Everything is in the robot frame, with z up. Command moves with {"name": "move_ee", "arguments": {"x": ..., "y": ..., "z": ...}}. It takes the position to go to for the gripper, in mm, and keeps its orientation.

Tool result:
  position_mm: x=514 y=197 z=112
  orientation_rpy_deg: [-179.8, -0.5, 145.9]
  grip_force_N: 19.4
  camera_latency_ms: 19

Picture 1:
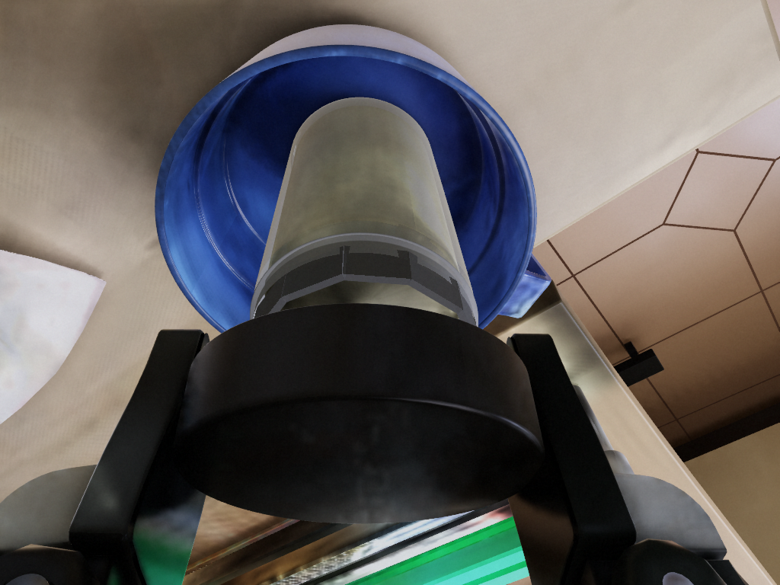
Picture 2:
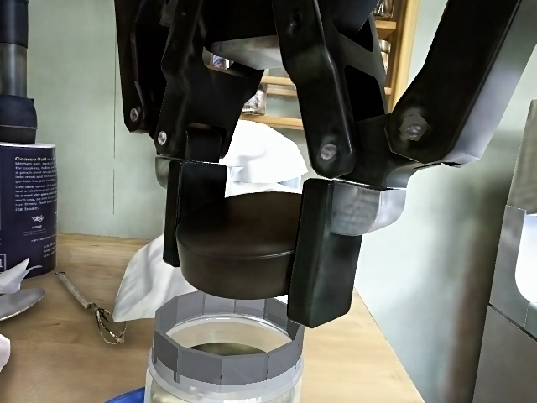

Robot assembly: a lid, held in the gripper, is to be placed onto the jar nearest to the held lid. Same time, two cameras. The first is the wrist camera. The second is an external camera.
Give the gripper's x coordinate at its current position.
514
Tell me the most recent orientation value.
[-179.8, -0.5, 145.9]
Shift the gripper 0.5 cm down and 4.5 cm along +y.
{"name": "move_ee", "arguments": {"x": 514, "y": 242, "z": 107}}
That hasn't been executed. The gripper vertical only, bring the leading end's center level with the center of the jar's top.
{"name": "move_ee", "arguments": {"x": 514, "y": 197, "z": 94}}
